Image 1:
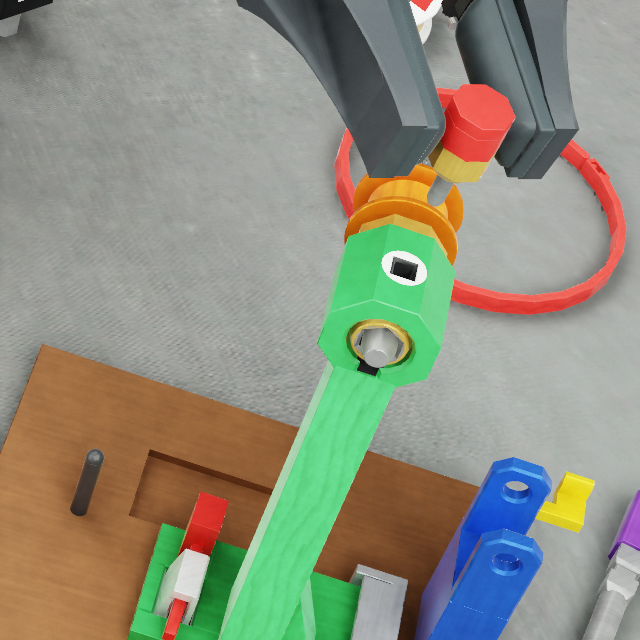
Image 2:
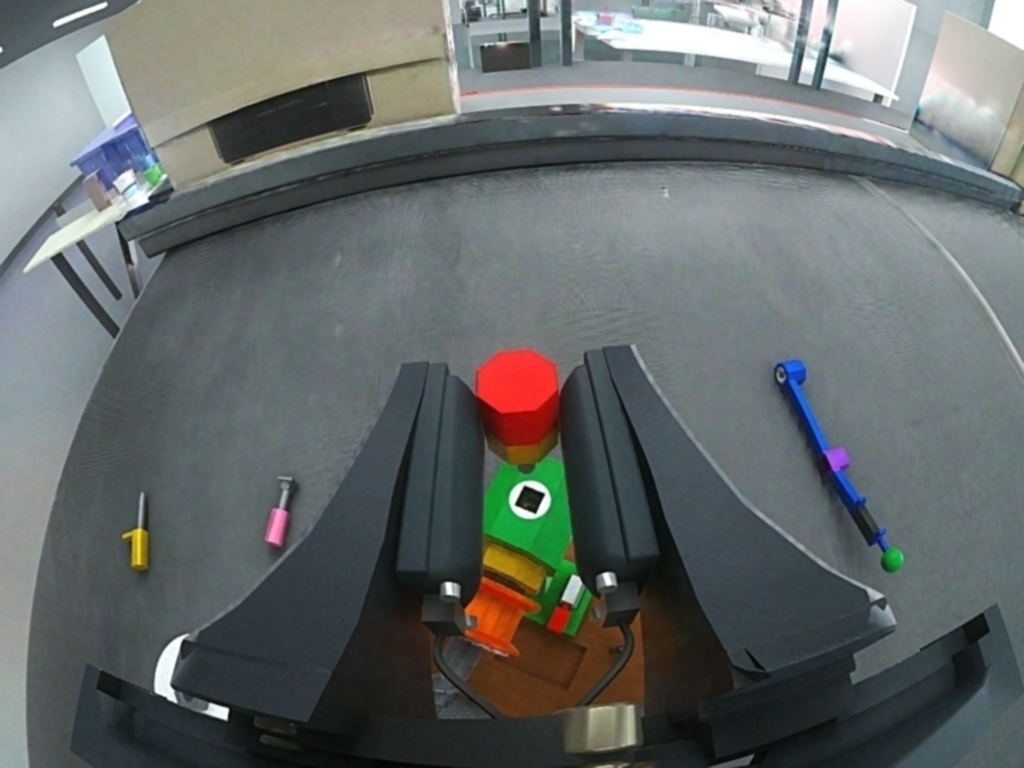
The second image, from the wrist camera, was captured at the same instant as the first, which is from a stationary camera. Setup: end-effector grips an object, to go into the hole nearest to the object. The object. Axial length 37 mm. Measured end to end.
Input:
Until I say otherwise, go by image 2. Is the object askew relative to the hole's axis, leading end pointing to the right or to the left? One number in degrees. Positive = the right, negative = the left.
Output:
1

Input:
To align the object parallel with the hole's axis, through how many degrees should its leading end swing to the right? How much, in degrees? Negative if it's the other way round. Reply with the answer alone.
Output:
-1

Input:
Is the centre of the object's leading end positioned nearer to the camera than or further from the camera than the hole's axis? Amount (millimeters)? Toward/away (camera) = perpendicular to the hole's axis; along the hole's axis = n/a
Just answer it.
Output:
0.8 mm nearer

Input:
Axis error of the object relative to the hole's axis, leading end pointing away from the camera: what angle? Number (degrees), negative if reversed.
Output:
-4

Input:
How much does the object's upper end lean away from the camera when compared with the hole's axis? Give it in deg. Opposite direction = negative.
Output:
4
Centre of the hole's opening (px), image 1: (404, 268)
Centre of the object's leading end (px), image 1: (433, 202)
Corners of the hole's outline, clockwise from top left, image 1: (394, 256), (417, 264), (413, 280), (391, 272)
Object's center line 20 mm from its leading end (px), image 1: (460, 151)
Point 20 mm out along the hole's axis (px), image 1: (427, 217)
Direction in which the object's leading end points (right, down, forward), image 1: [-0.31, 0.61, 0.72]
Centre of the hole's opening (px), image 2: (529, 499)
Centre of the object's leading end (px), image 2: (526, 468)
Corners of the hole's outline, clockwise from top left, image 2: (524, 486), (543, 494), (535, 512), (515, 504)
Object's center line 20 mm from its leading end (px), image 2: (521, 427)
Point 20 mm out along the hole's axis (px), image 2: (528, 473)
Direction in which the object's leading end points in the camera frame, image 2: [0.08, 0.63, 0.77]
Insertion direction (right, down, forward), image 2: [0.06, 0.58, 0.81]
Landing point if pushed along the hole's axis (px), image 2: (529, 501)
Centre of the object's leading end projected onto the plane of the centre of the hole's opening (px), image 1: (404, 266)

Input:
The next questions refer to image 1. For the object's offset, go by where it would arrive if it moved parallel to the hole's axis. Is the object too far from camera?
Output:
Yes
